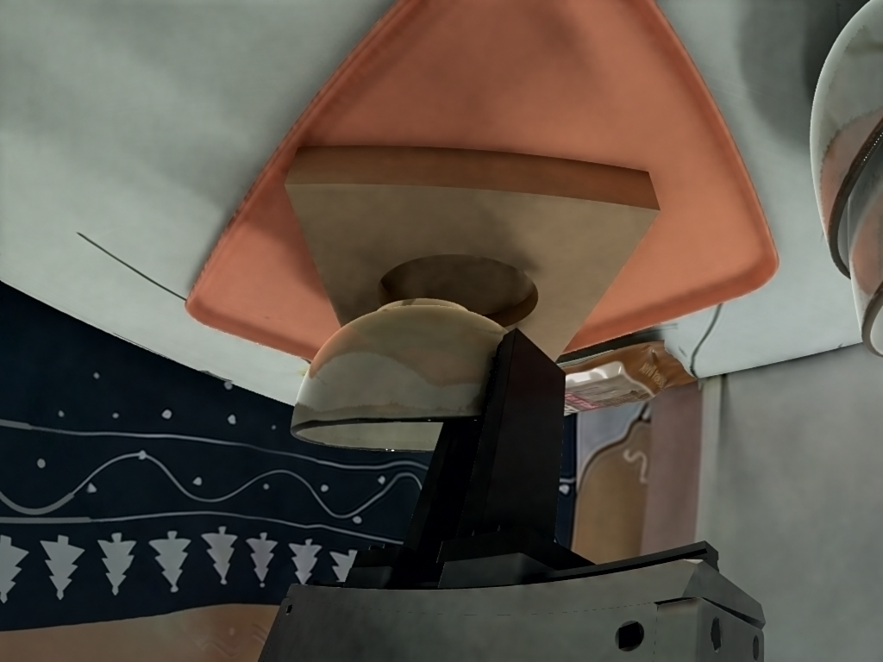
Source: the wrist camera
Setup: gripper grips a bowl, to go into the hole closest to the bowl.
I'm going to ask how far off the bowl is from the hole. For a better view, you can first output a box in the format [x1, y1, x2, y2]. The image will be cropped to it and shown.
[220, 150, 590, 520]
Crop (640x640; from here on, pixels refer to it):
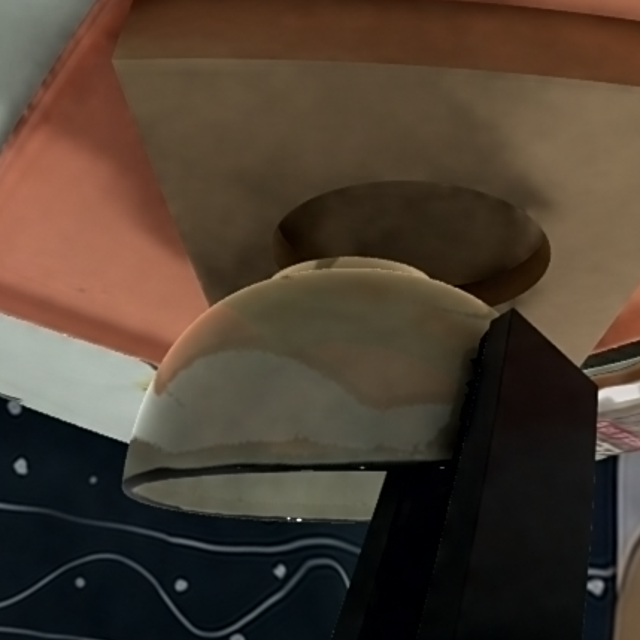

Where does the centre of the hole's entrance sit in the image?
[410, 259]

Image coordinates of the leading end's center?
[350, 291]

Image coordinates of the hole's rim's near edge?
[420, 180]

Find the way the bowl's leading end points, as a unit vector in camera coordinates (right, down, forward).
[-0.02, -0.94, 0.35]

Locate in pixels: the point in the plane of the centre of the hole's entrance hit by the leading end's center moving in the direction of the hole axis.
[352, 267]

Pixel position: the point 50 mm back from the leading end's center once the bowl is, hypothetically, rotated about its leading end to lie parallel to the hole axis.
[337, 470]

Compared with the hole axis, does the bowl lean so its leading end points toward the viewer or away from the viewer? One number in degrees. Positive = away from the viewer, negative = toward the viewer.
-4

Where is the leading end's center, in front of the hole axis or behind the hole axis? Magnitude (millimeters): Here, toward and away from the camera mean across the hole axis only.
behind, 6.2 mm

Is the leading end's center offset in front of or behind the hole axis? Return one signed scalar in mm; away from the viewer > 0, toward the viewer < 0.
6.2

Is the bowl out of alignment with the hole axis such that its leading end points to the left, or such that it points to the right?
left

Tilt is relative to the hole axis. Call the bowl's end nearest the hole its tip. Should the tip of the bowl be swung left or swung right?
It should be swung right.
